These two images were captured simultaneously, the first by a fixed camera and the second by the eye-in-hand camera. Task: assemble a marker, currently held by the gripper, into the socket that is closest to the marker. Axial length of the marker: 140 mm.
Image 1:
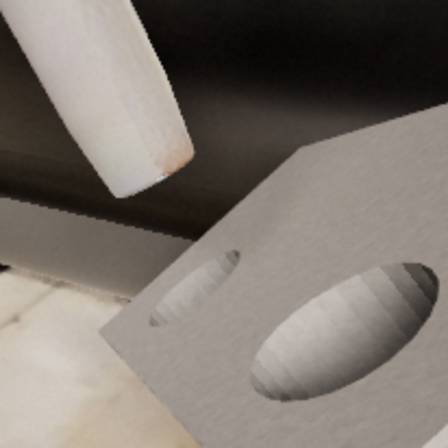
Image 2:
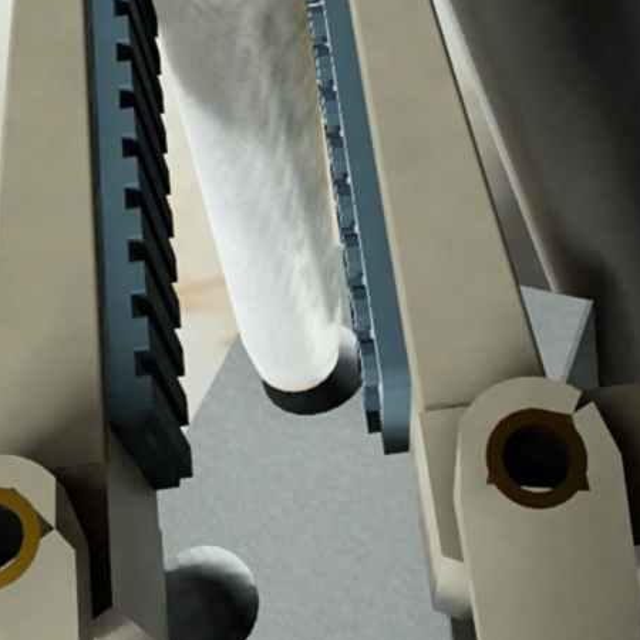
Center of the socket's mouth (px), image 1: (191, 289)
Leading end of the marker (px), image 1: (155, 180)
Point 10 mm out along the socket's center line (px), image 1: (151, 242)
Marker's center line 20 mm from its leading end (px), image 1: (82, 46)
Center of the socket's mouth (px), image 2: (312, 366)
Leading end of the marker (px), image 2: (295, 353)
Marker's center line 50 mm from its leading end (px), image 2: (259, 166)
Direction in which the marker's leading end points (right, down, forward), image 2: [0.07, 0.57, 0.82]
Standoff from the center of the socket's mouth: 17.6 mm
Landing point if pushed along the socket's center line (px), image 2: (318, 416)
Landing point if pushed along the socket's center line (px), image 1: (232, 273)
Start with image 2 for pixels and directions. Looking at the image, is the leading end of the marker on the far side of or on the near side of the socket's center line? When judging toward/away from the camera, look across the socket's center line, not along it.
Near side
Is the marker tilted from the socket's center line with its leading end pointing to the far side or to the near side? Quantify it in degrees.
Far side, 11 deg
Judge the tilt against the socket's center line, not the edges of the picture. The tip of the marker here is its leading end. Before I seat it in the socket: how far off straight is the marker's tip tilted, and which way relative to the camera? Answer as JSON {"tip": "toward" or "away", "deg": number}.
{"tip": "away", "deg": 11}
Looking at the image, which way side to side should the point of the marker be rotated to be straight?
Right
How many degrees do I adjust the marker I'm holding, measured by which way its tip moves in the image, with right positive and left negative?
4°
